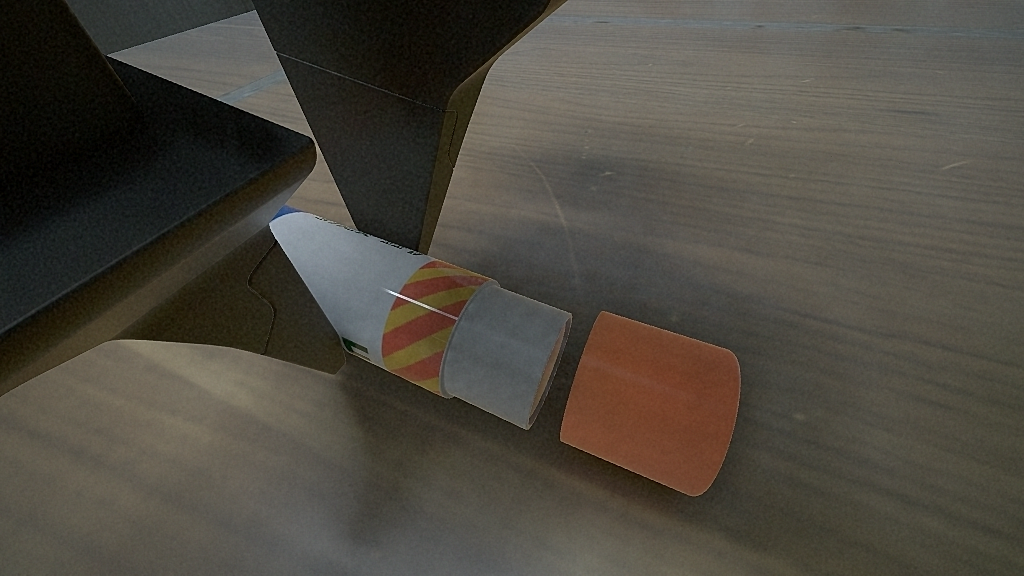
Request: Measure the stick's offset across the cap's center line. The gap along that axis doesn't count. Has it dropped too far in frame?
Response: Yes
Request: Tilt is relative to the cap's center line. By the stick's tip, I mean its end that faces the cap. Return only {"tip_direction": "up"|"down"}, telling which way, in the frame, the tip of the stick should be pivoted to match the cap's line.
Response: {"tip_direction": "up"}
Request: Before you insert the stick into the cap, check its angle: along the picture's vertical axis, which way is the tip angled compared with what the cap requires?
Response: Down
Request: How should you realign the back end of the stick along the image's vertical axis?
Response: Tilt it down
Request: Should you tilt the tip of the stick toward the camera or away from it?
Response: toward
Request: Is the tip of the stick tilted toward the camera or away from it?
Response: away
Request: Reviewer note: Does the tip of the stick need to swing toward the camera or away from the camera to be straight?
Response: The tip needs to swing 4° toward the camera.
